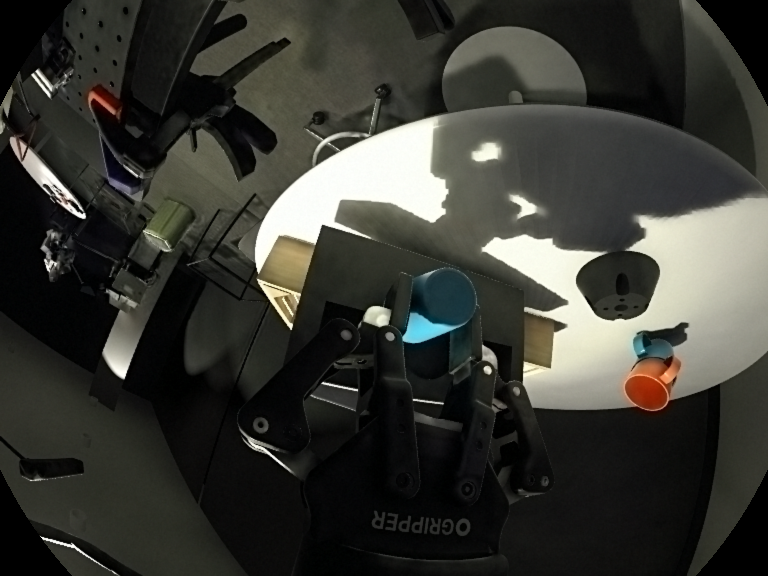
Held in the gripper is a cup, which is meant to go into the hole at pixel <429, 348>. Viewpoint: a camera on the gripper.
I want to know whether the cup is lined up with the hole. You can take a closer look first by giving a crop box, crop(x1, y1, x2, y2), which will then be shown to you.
crop(270, 180, 510, 420)
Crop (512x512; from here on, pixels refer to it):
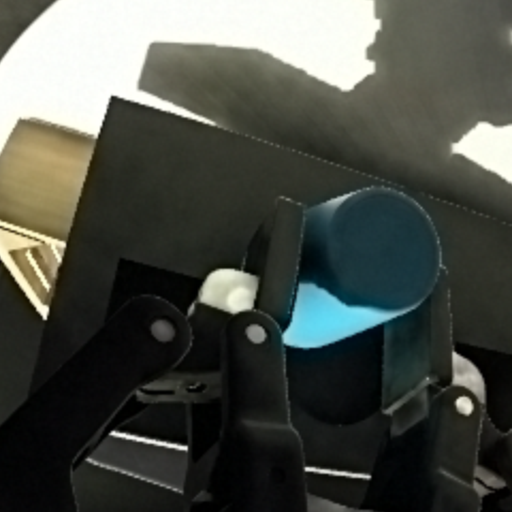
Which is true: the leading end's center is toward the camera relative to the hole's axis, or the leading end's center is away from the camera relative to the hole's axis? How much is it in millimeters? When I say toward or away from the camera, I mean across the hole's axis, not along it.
Toward, 3.0 mm
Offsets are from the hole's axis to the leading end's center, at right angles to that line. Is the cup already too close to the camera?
Yes
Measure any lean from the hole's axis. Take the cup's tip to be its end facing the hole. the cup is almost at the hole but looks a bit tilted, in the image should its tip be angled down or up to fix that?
its tip should be angled down.
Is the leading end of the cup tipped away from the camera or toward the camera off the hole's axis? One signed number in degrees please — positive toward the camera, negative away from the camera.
-6
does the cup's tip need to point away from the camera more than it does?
no
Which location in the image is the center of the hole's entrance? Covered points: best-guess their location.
[340, 359]
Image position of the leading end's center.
[304, 281]
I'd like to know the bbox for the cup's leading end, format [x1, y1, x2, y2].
[240, 217, 364, 348]
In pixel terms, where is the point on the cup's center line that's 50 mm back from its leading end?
[380, 252]
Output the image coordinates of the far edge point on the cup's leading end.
[359, 258]
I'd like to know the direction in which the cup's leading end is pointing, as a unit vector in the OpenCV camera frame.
[-0.26, 0.21, 0.94]
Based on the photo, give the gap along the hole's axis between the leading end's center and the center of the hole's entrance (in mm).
6.3 mm
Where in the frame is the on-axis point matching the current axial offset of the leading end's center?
[349, 356]
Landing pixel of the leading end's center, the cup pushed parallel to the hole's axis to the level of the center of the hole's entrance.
[296, 286]
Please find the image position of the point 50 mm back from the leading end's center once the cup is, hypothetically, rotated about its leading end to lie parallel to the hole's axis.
[387, 227]
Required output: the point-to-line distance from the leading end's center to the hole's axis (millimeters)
27.0 mm
